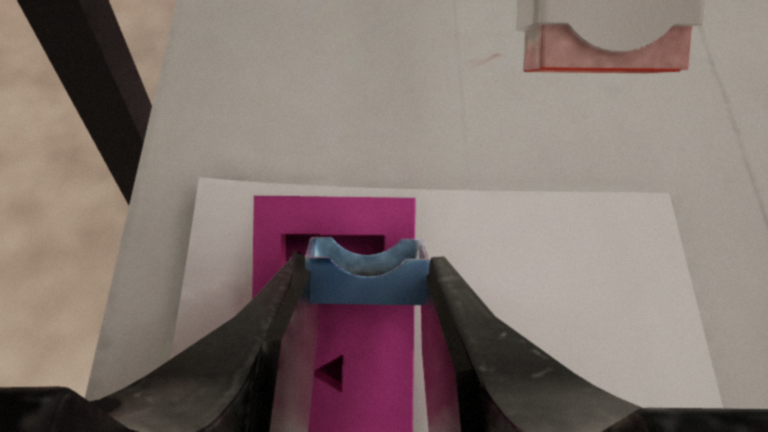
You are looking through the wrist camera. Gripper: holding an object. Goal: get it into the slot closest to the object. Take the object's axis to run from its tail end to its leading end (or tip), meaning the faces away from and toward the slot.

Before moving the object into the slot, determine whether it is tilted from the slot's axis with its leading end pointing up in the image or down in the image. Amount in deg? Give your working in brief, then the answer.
Leading end at (366,259)
10 mm back along its center line: (366,273)
If it were straight, that would be at (366,261)
The difference has a component of 12.3 px down in the image
At about 5.13 px/mm, that's 12.3 / 5.13 = 2.4 mm
Its tail end leans asin(2.4 / 10) = 14° that way, so its leading end points up in the image
So: 14° up
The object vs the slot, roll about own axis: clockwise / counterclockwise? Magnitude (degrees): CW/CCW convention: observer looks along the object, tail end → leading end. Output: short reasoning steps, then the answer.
Across its leading end, its midline runs from (309,258) to (421,260)
Matched to the slot, that would run from (309,258) to (421,259)
So it's rolled about 1° clockwise
So: 1° clockwise
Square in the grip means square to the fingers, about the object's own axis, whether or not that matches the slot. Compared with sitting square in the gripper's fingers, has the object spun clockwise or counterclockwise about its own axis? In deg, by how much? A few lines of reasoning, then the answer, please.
Across its leading end, its midline runs from (309,258) to (421,260)
Square in the fingers, that would run from (309,258) to (421,259)
So it's rolled about 1° clockwise
So: 1° clockwise
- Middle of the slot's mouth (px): (333,256)
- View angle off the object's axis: 16°
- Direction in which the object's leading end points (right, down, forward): [-0.04, -0.22, 0.97]
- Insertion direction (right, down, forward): [-0.03, 0.02, 1.00]
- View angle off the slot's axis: 4°
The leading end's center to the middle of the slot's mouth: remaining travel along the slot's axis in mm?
Hard to tell when looking along the axis: roughly 6 to 24 mm. A look from the side would help.
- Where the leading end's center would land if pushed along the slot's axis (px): (366,255)
